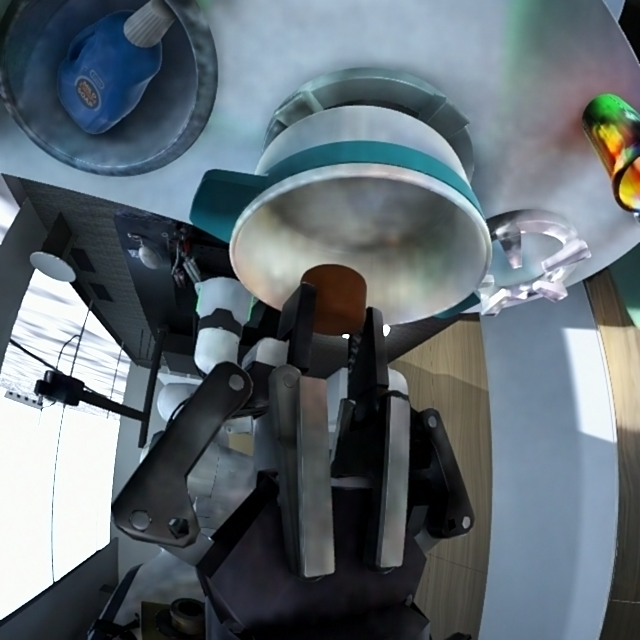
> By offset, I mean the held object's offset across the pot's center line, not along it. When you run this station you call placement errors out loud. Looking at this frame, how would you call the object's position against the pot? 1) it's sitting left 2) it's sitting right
1
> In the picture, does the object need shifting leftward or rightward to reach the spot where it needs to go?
It needs shifting rightward.
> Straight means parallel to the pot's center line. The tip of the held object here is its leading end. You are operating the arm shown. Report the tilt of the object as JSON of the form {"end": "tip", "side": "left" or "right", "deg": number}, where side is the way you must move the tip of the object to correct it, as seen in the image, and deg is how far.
{"end": "tip", "side": "left", "deg": 3}
